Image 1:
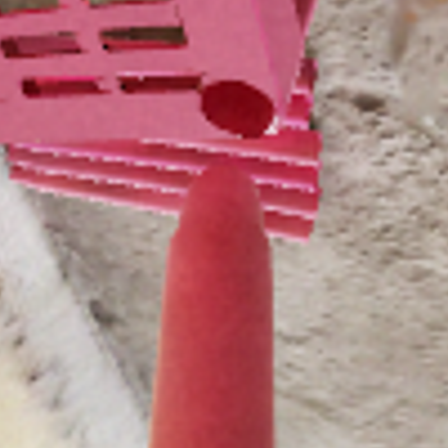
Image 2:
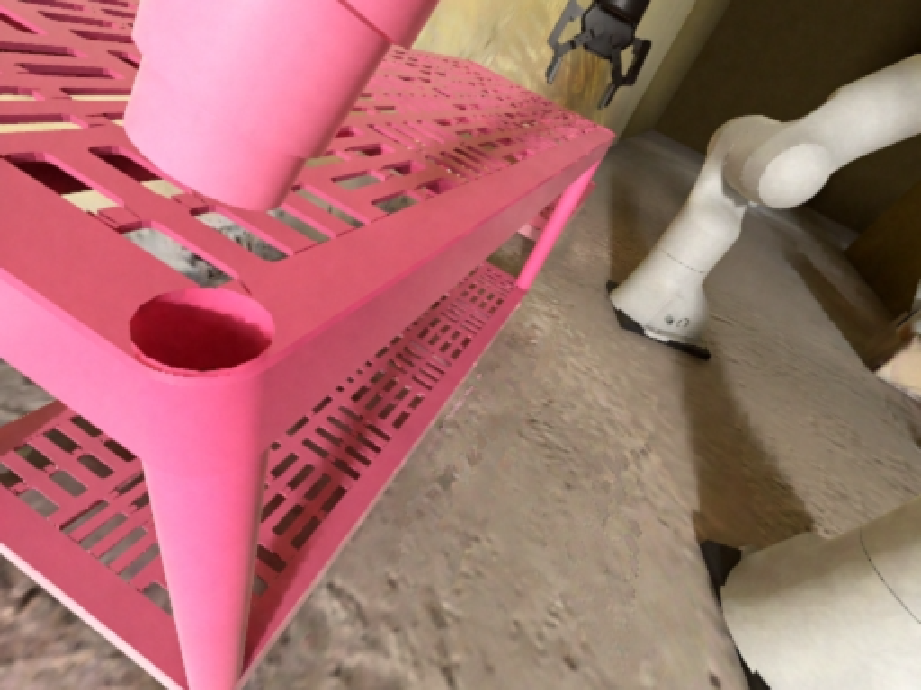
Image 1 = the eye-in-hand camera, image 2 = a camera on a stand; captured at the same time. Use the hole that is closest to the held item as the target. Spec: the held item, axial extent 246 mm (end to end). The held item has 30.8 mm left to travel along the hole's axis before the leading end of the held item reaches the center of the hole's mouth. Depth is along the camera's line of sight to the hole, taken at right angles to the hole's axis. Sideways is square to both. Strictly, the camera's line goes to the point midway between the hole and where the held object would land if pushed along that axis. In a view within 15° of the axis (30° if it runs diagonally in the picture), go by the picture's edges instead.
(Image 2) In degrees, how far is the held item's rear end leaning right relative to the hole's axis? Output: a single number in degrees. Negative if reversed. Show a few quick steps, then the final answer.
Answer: Leading end at (213, 160)
10 mm back along its center line: (245, 87)
If it were straight, that would be at (212, 71)
The difference has a component of 34.7 px right
At about 10.57 px/mm, that's 34.7 / 10.57 = 3.3 mm
Its rear end leans asin(3.3 / 10) = 19° that way, so its leading end points left
=> 19
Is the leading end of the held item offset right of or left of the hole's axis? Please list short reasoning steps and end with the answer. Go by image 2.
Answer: Leading end at (213, 160), hole at (207, 326)
Gap along the axis ≈ 30.8 mm
Pushed straight in, it lands at (215, 339)
Its miss has a component of 7.3 px right
Scale that way ≈ 6.8 px/mm
Offset = 7.3 / 6.8 = 1.1 mm
=> right
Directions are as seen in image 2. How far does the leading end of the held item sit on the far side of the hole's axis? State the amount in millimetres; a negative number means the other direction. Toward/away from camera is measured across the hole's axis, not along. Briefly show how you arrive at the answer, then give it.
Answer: Image 2: leading end at (213, 160), hole at (207, 326)
Image 1: leading end at (222, 194), hole at (237, 107)
Let g be the gap along the axis, d the offset away from image 2's camera, and s the offset to the right in image 2
s ≈ 1.1 mm
In image 2 it looks 20.7 mm out along the axis: 0.74 g + 0.67 d - 0.01 s = 20.7
In image 1 it looks 3.6 mm across the axis (right is positive): -0.97 d + 0.25 s = 3.6
Solving: g = 31.1 mm, d = -3.4 mm
=> -3.4
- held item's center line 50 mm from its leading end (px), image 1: (216, 327)
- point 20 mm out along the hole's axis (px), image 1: (219, 160)
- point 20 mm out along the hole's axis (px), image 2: (204, 223)
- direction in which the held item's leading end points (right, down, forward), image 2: [-0.63, 0.64, 0.44]
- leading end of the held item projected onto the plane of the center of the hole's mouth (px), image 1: (250, 111)
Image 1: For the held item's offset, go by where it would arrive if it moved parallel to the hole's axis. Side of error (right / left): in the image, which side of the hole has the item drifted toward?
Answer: Right
